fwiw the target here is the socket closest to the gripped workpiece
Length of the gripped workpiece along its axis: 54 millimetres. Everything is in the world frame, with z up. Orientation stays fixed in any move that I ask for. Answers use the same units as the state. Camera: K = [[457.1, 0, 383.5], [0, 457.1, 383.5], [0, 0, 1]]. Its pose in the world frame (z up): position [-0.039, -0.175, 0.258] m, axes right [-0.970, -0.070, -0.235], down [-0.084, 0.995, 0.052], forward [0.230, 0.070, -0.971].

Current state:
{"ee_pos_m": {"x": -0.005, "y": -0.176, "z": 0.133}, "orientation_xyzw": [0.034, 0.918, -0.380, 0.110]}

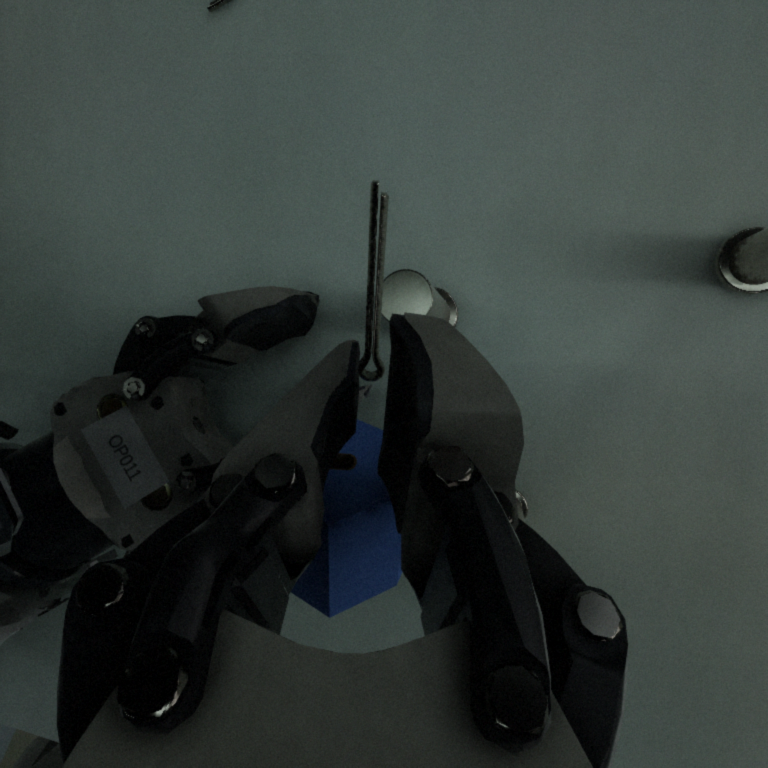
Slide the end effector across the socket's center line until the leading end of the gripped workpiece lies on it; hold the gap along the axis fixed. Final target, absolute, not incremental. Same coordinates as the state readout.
{"x": 0.004, "y": -0.176, "z": 0.136}
